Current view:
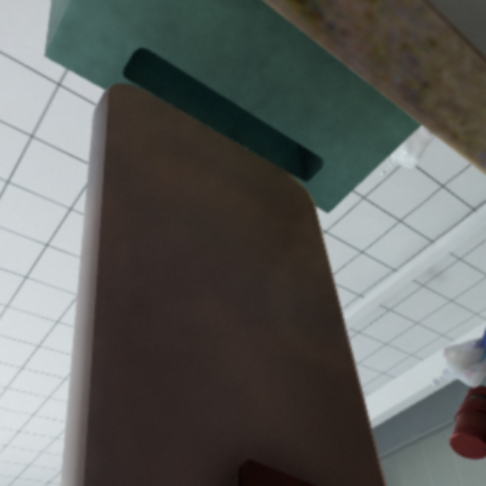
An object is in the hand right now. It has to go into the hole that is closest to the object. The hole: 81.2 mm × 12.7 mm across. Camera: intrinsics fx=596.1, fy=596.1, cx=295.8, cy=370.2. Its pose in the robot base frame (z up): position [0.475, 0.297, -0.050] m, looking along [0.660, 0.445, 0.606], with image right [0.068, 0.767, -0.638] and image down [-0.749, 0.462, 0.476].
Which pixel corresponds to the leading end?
x=212, y=143
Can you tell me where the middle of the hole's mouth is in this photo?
x=234, y=122
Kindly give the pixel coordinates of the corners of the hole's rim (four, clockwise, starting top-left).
x=138, y=43, x=327, y=161, x=306, y=183, x=120, y=75
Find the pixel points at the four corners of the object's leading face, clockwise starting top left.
x=130, y=79, x=296, y=175, x=278, y=196, x=114, y=107
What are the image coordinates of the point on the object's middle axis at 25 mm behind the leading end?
x=217, y=190
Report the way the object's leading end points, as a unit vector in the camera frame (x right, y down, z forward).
[-0.15, -0.81, 0.57]
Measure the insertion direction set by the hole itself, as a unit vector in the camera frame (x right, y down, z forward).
[-0.14, -0.85, 0.51]
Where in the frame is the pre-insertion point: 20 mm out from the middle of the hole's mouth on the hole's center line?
x=239, y=159
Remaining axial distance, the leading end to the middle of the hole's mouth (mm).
14.2 mm
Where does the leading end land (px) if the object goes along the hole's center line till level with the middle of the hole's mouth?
x=209, y=117
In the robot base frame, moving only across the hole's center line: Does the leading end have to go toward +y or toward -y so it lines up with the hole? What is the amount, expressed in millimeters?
7.9 mm +y
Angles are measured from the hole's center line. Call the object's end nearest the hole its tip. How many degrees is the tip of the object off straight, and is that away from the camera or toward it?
4°, away from the camera
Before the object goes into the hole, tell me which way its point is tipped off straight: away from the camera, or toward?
Away
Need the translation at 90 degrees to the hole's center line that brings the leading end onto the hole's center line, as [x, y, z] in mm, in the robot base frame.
[2.2, 7.9, -3.3]
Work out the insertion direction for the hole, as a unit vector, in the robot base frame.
[0.96, -0.27, 0.00]
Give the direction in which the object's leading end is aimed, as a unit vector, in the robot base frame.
[0.97, -0.23, 0.06]
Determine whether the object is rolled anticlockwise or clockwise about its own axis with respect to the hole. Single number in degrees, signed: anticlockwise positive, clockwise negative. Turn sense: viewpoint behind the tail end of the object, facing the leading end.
1
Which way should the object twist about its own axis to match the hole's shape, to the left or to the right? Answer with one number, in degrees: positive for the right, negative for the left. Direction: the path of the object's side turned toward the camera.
1
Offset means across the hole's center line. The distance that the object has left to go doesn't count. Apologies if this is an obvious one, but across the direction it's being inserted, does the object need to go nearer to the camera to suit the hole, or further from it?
further
